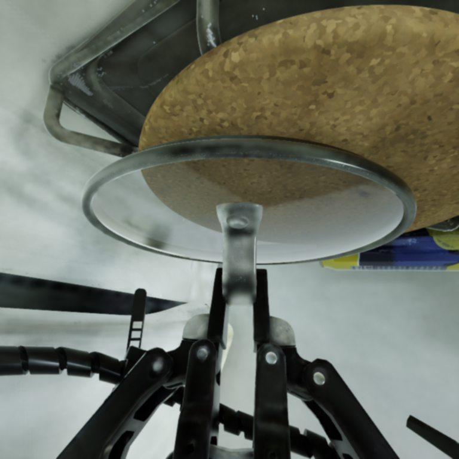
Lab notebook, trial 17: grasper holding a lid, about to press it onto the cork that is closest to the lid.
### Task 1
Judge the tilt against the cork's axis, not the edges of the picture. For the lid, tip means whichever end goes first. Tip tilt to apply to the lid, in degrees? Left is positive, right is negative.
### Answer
-3°
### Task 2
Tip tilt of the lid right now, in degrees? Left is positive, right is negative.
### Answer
+3°
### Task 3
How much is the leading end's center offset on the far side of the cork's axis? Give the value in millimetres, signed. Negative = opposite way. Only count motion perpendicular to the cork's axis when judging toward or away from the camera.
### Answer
6.7
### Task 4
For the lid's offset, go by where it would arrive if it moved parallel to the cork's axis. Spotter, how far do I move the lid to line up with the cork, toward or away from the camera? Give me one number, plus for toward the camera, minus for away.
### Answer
+6.7 mm
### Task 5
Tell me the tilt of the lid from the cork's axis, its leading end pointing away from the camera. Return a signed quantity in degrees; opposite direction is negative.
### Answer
-1
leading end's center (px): (242, 223)
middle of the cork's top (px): (302, 200)
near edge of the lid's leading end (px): (218, 132)
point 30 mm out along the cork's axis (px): (302, 251)
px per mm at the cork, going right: 1.8
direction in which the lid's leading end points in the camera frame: [0.04, -0.95, 0.32]
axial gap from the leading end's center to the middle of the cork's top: 12.6 mm
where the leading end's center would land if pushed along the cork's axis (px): (244, 204)
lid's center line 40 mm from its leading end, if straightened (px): (236, 291)
